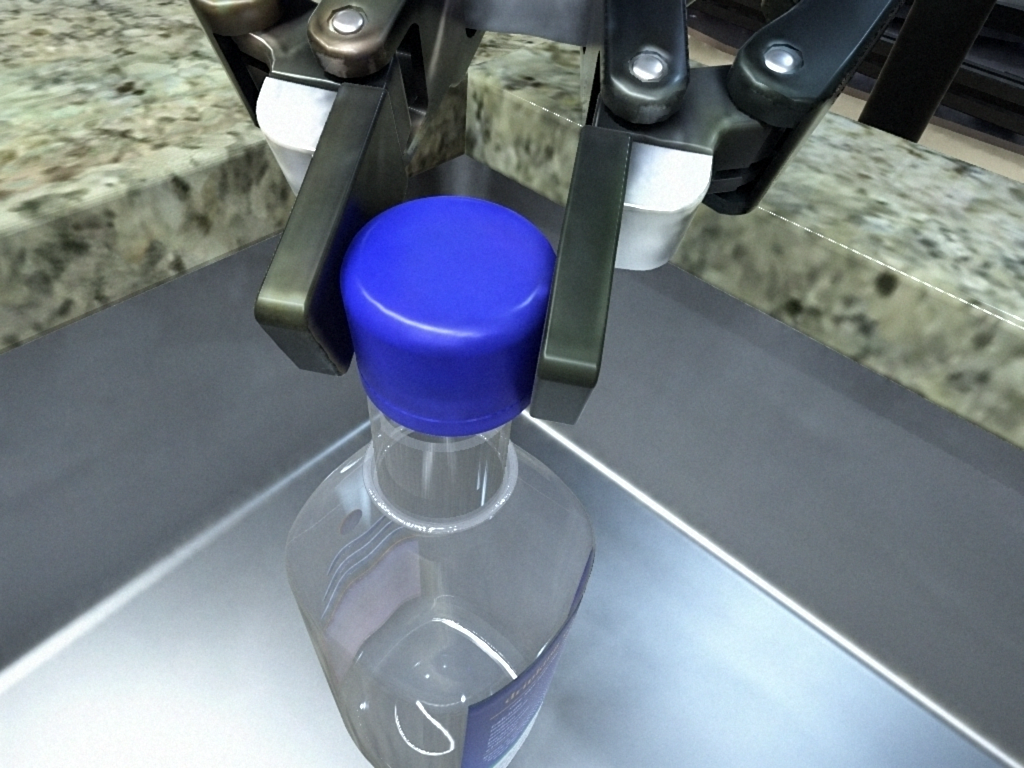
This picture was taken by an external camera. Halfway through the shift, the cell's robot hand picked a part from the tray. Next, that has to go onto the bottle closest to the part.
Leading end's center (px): (453, 359)
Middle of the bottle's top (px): (441, 393)
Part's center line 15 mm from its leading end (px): (452, 292)
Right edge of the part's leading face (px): (544, 360)
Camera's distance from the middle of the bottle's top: 10.7 cm
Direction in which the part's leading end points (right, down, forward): [-0.07, 0.60, 0.80]
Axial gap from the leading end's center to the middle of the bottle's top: 8.9 mm
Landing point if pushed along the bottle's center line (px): (451, 395)
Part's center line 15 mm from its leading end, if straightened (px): (455, 286)
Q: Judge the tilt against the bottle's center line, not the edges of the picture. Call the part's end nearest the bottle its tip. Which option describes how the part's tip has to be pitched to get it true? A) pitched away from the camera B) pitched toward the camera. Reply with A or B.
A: B
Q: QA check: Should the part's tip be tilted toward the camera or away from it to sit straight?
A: The tip should be tilted 6° toward the camera.
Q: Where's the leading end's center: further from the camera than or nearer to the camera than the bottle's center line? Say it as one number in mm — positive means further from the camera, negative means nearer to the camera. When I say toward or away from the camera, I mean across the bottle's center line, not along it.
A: -0.5
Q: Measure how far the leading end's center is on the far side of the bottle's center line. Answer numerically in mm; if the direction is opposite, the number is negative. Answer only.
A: -0.5
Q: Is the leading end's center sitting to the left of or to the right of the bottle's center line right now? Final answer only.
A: Right
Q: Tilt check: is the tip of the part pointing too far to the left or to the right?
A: right
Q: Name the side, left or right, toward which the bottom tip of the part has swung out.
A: right
